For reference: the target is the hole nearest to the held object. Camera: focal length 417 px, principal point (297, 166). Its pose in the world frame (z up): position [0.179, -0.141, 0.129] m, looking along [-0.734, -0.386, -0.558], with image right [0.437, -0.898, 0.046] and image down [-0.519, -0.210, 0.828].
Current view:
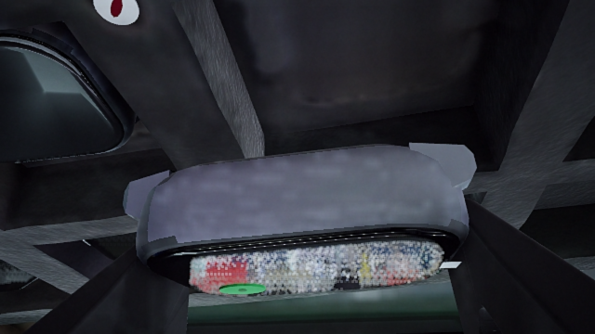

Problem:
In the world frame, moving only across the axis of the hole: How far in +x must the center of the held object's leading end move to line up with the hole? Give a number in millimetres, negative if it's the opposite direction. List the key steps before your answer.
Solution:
Move right ≈ 14.9 mm, along [0.58, -0.81, 0.00]
Move away from the camera ≈ 3.1 mm, along [-0.81, -0.58, 0.00]
x: 14.9 × 0.58 + 3.1 × -0.81 = 6.1 mm
Answer: +6.1
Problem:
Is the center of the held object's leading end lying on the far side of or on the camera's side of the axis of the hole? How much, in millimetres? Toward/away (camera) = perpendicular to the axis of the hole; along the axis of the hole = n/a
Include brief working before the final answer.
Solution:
Leading end at (302, 189), hole at (376, 108)
Gap along the axis ≈ 17.9 mm
Pushed straight in, it lands at (297, 109)
Its miss has a component of 10.6 px towards the camera
Scale that way ≈ 3.46 px/mm
Offset = 10.6 / 3.46 = 3.1 mm
Answer: camera's side, 3.1 mm
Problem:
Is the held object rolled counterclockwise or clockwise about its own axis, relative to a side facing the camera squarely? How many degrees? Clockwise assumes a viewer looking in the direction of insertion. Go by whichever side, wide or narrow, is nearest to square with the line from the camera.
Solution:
counterclockwise, 7°
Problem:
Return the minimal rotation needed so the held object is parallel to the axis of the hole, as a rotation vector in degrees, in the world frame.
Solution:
[-3, 7, 0]
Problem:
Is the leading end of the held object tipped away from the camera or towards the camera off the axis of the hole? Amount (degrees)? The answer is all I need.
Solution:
towards, 8°
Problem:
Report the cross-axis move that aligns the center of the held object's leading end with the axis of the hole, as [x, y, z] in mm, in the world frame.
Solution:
[6.2, -13.9, 0.0]
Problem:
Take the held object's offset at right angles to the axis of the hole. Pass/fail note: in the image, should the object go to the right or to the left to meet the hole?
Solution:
To the right
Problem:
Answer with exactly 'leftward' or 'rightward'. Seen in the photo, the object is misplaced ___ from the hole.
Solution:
leftward
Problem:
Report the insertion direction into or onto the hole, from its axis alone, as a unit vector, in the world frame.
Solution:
[0.00, 0.00, -1.00]
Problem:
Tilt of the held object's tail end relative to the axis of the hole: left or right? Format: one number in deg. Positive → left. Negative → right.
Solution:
+1
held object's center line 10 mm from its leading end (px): (305, 248)
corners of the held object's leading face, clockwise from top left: (148, 160), (434, 126), (412, 209), (221, 227)
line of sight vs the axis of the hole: 50°
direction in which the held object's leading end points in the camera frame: [-0.04, -0.90, 0.44]
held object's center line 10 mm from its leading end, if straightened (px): (306, 245)
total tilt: 8°
